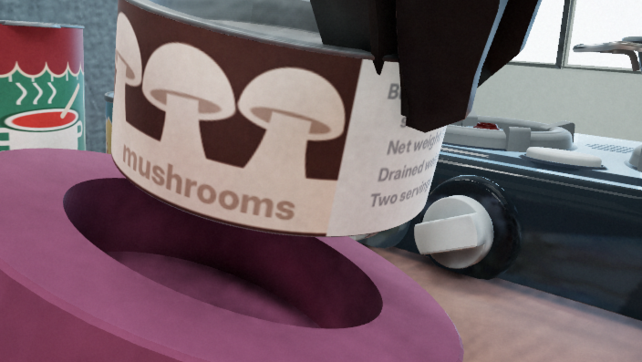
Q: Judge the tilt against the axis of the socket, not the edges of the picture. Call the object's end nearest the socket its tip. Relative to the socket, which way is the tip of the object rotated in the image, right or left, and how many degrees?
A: Right, 11.8 degrees
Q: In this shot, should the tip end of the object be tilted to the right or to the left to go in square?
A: It should be tilted to the left.
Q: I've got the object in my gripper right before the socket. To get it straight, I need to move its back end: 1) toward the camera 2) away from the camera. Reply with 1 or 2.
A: 2
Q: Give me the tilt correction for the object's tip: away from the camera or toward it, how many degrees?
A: Toward the camera, 11.7°
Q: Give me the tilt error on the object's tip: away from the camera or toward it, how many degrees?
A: Away from the camera, 11.7°
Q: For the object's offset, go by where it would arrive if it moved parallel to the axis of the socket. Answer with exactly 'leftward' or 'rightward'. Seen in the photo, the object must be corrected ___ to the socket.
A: leftward
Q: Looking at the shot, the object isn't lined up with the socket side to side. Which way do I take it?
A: Left
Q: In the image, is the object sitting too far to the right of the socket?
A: Yes
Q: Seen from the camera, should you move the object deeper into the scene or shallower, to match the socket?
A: Shallower
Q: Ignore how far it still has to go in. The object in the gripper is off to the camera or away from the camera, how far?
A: Away from the camera, 4.6 mm.
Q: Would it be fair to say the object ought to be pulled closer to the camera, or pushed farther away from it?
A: pulled
